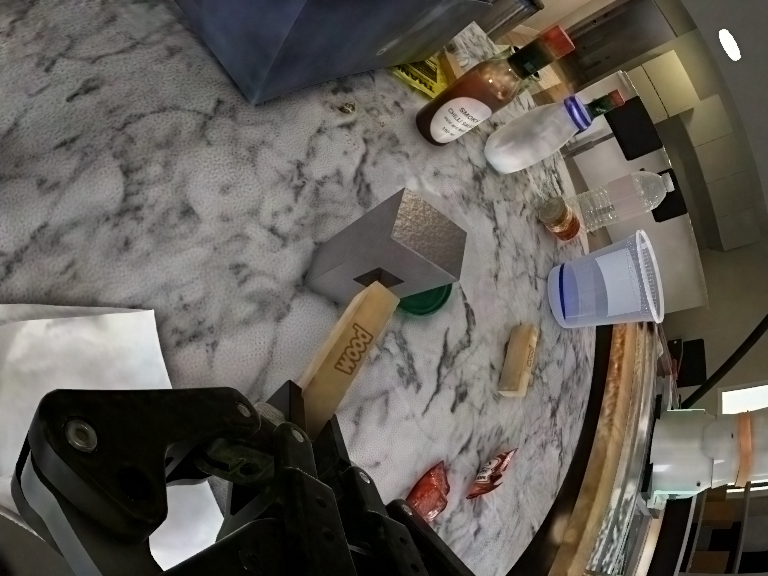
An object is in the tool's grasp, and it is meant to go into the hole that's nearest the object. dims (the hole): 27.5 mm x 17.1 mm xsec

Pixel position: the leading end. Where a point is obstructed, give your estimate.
[376, 297]
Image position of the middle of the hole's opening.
[377, 280]
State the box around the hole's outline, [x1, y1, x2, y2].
[352, 267, 405, 292]
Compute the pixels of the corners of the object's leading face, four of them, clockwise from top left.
[354, 296], [376, 279], [401, 299], [376, 313]
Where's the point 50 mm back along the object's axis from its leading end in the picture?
[322, 383]
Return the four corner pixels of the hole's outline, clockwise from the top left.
[352, 279], [379, 267], [405, 281], [375, 292]
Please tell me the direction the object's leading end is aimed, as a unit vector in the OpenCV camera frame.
[0.45, -0.72, 0.53]
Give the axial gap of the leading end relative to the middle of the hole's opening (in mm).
16 mm
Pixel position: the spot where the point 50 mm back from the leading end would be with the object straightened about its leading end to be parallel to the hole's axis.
[348, 397]
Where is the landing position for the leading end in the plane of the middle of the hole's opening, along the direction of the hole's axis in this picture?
[384, 269]
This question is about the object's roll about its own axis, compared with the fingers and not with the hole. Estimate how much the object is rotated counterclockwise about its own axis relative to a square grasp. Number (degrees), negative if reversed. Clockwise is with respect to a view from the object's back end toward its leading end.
10.0
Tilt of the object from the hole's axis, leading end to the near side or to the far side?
Far side
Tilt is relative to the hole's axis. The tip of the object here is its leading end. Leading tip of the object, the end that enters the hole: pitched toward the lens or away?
Away
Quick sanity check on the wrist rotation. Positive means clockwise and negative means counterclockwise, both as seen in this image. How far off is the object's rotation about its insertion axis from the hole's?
-9.3°
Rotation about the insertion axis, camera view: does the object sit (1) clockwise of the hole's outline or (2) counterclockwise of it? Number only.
2
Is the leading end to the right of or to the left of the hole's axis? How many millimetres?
Right, 2 mm
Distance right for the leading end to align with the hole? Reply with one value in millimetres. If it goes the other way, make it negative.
-2
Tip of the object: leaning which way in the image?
Right
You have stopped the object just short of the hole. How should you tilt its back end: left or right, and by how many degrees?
Right, 14.1°
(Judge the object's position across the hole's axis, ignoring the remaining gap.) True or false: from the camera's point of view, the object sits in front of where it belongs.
True
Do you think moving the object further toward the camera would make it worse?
Yes
